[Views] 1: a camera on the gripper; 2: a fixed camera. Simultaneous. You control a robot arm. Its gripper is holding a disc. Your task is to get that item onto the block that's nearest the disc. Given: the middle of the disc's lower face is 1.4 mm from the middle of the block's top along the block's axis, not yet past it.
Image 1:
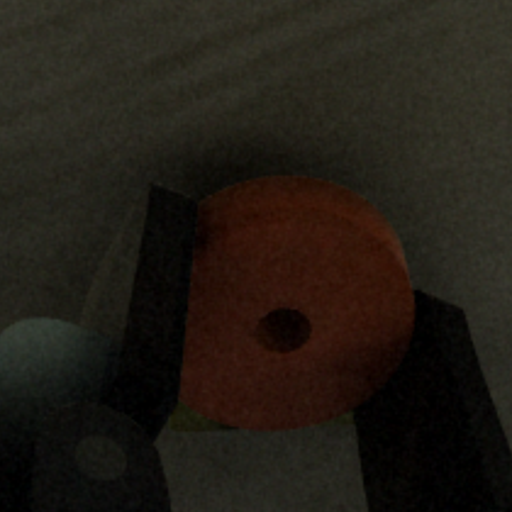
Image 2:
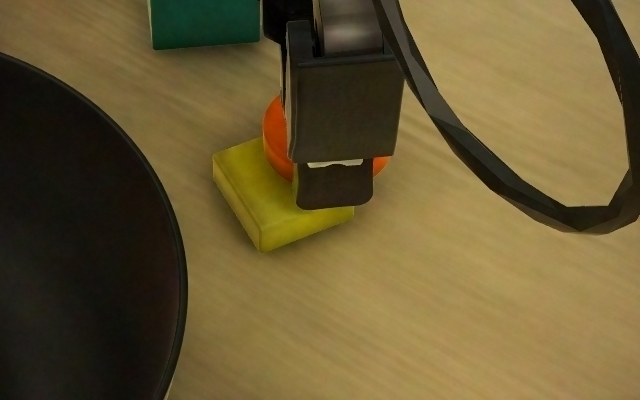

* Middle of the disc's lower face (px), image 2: (328, 146)
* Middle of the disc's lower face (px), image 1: (279, 278)
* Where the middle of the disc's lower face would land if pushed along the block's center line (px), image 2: (328, 149)
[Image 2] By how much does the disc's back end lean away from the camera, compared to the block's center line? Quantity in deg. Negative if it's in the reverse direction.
3
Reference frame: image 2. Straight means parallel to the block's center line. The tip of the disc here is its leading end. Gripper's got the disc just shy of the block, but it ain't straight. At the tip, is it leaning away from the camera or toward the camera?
Toward
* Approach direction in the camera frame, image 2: [-0.03, 0.64, 0.77]
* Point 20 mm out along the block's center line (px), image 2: (284, 125)
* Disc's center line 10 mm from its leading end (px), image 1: (282, 331)
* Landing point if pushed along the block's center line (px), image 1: (278, 272)
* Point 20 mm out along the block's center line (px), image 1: (298, 472)
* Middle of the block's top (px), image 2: (283, 173)
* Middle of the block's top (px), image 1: (281, 355)
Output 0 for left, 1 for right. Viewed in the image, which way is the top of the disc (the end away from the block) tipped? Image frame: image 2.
0
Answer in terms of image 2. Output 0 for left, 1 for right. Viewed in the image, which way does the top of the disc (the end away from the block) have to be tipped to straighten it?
1
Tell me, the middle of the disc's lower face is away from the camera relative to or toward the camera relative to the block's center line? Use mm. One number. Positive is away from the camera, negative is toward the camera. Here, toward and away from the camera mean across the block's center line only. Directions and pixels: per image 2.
9.5
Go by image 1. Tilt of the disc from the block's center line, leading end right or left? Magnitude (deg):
4° right
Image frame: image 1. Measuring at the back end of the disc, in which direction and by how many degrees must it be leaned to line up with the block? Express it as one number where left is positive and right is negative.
-4°
